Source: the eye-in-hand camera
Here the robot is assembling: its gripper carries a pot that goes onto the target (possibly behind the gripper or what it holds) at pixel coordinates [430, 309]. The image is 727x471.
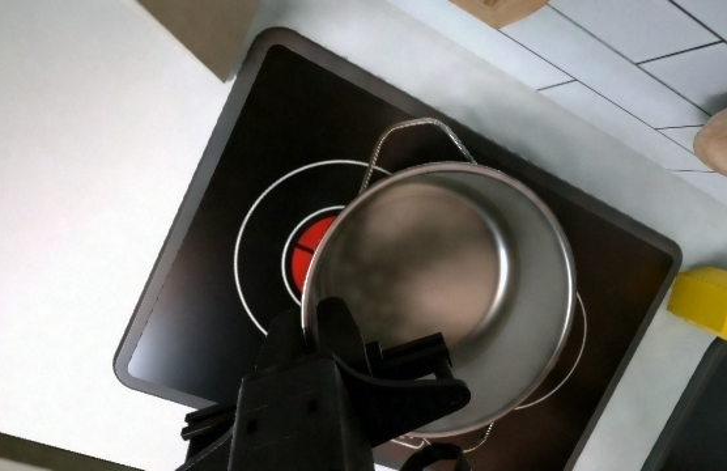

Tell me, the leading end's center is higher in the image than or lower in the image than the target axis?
higher

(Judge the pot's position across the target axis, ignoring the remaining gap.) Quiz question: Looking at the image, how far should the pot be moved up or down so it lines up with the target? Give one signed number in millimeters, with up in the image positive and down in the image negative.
-21 mm

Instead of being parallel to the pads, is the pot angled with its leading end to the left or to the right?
left
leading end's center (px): (417, 275)
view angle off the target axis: 26°
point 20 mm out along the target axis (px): (441, 322)
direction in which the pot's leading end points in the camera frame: [-0.19, -0.17, 0.97]
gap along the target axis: 3 mm
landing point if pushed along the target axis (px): (415, 274)
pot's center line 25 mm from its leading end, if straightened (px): (430, 289)
